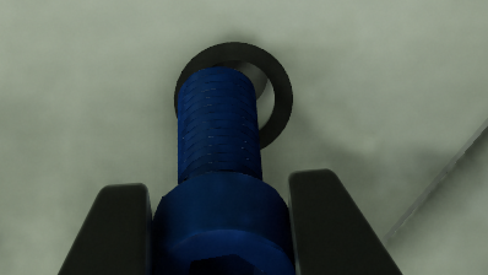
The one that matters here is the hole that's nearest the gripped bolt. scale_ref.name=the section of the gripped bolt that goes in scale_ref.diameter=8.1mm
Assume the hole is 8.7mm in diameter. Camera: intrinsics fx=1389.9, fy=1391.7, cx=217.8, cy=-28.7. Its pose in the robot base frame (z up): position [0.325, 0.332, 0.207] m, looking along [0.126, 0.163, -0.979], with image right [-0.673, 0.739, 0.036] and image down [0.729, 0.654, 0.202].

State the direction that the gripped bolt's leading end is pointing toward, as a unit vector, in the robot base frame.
[-0.24, -0.20, -0.95]

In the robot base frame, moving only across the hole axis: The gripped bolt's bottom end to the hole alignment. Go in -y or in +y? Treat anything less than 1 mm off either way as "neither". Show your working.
Move right ≈ 1.7 mm, along [-0.77, 0.64, 0.00]
Move away from the camera ≈ 2.2 mm, along [0.64, 0.77, 0.00]
y: 1.7 × 0.64 + 2.2 × 0.77 = 2.8 mm
So: +y

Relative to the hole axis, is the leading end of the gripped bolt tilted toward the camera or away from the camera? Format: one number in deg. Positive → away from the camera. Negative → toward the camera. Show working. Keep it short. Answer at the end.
If it were straight, the gripped bolt would be seen about 17° from end-on
It's seen about 35° from end-on
Its back end leans 35 - 17 = 18° away from the camera, so its leading end points toward the camera
So: -18

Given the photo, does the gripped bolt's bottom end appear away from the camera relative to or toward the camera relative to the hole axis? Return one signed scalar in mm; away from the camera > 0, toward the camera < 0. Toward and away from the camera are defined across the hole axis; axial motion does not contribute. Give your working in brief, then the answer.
Leading end at [216, 95], hole at [233, 99]
Gap along the axis ≈ 4.8 mm
Pushed straight in, it lands at [215, 82]
Its miss has a component of 19.9 px toward the camera
Scale that way ≈ 8.99 px/mm
Offset = 19.9 / 8.99 = 2.2 mm
So: -2.2

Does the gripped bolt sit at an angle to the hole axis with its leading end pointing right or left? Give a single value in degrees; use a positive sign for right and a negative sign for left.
3

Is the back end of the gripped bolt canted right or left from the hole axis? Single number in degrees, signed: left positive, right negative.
3
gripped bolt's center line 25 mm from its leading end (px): [223, 259]
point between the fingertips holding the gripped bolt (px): [218, 213]
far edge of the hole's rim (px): [239, 139]
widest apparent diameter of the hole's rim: 82 px
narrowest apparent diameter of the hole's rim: 79 px
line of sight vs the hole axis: 17 degrees
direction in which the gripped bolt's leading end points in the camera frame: [-0.03, -0.50, 0.87]
